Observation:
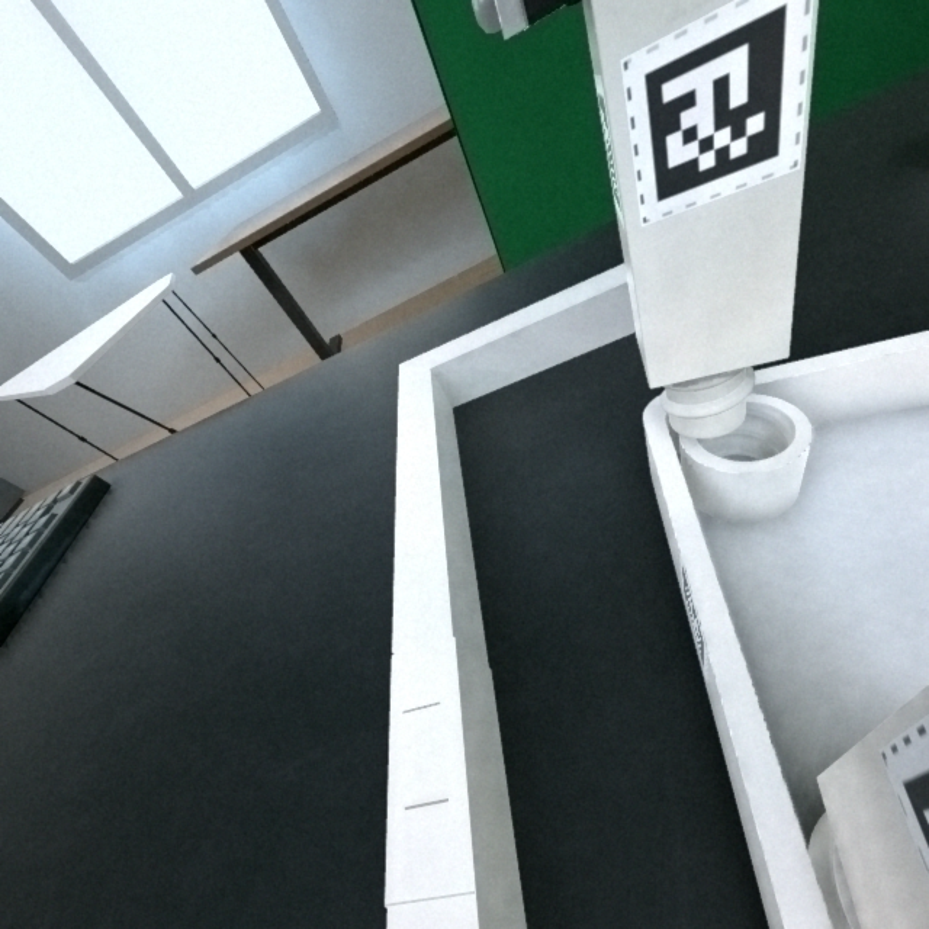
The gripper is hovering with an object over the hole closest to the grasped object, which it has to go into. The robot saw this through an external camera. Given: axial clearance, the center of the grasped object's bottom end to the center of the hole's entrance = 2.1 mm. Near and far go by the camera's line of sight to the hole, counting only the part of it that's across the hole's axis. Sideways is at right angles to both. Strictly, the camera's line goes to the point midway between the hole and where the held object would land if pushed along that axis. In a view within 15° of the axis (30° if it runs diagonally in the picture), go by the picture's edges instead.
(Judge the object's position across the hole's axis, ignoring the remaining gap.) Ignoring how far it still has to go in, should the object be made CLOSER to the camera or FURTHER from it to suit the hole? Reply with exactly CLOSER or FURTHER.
CLOSER
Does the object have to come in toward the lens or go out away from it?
in
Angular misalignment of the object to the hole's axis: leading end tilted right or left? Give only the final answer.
right
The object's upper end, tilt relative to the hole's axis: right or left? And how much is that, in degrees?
left, 2.3°
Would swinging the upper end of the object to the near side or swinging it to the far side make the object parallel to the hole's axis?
near side
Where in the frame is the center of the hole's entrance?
(742, 430)
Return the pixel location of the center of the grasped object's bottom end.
(706, 419)
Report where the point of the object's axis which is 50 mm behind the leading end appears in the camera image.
(696, 256)
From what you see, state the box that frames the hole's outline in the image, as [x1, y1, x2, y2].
[695, 402, 794, 461]
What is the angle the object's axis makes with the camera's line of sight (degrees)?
51.0°
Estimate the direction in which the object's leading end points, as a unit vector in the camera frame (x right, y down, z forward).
[0.39, 0.71, 0.58]
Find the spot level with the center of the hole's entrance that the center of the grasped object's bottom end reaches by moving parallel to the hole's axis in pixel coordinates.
(706, 424)
